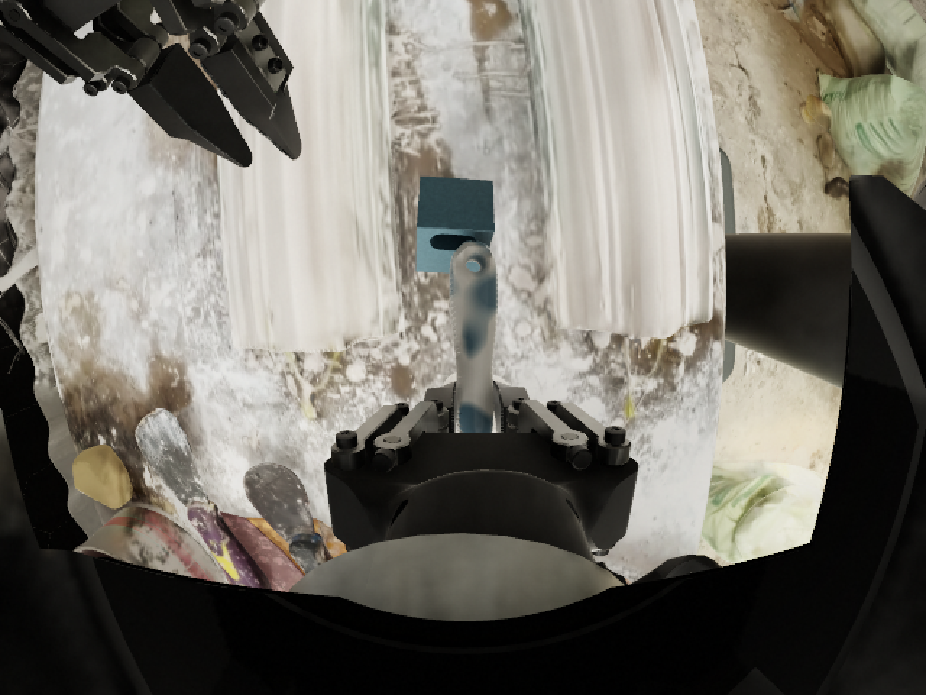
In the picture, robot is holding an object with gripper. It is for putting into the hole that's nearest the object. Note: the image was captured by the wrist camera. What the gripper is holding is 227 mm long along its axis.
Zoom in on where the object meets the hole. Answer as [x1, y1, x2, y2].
[340, 190, 590, 440]
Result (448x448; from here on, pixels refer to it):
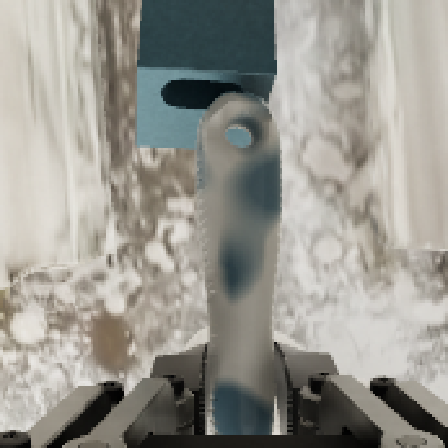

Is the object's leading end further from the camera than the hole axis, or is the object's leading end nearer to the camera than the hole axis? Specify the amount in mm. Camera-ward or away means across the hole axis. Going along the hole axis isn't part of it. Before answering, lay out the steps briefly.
Leading end at (238, 94), hole at (202, 95)
Gap along the axis ≈ 1.8 mm
Pushed straight in, it lands at (238, 90)
Its miss has a component of 5.2 px nearer to the camera
Scale that way ≈ 1.73 px/mm
Offset = 5.2 / 1.73 = 3.0 mm
Answer: Nearer, 3.0 mm

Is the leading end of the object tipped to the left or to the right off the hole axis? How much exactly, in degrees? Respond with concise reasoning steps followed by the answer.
Leading end at (238, 94)
50 mm back along its center line: (242, 253)
If it were straight, that would be at (239, 246)
The difference has a component of 4.2 px to the right
At about 3.52 px/mm, that's 4.2 / 3.52 = 1.2 mm
Its rear end leans asin(1.2 / 50) = 1° that way, so its leading end points to the left
Answer: Left, 1 degree

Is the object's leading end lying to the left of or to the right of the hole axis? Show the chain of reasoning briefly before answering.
Leading end at (238, 94), hole at (202, 95)
Gap along the axis ≈ 1.8 mm
Pushed straight in, it lands at (238, 90)
Its miss has a component of 35.7 px to the right
Scale that way ≈ 3.24 px/mm
Offset = 35.7 / 3.24 = 11.0 mm
Answer: Right

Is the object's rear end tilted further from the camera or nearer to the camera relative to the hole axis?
Further

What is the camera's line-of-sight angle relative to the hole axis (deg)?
58 degrees

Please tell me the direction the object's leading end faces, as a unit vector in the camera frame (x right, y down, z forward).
[-0.02, -0.98, 0.20]

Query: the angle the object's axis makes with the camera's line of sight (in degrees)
65 degrees

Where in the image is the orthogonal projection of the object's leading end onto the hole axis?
(202, 99)
